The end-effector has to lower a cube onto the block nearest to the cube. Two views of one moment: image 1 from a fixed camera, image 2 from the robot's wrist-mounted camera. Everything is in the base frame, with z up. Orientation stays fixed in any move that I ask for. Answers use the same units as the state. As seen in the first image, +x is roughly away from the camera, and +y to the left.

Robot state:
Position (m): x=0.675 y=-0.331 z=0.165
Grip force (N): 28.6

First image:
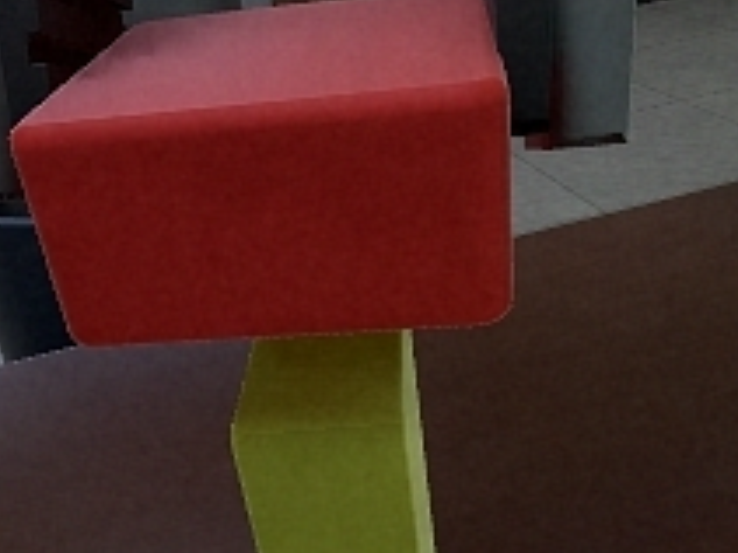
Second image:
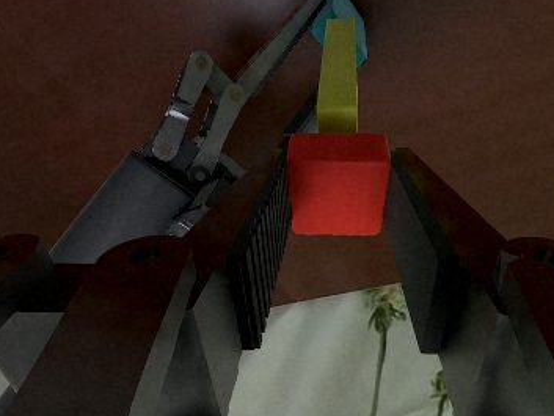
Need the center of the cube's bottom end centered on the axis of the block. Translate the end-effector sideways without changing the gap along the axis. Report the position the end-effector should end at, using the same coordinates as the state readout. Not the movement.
x=0.678 y=-0.331 z=0.165
